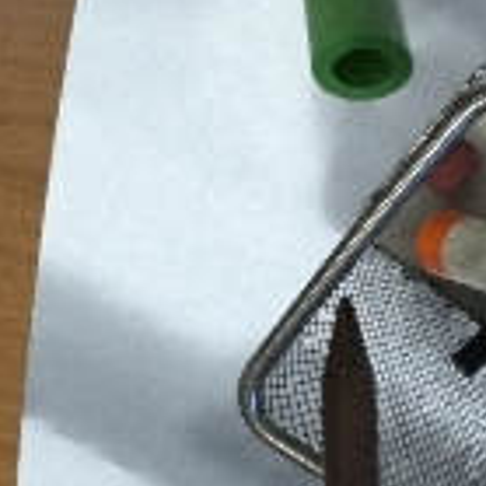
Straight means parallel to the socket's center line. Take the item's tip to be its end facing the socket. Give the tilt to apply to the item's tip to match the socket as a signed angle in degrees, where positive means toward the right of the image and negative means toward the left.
-2°
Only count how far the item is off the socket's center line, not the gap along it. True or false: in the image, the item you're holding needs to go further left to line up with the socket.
False
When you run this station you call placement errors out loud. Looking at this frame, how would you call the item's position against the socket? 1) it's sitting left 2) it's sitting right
1
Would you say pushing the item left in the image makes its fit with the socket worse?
Yes
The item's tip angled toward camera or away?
toward
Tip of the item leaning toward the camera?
Yes
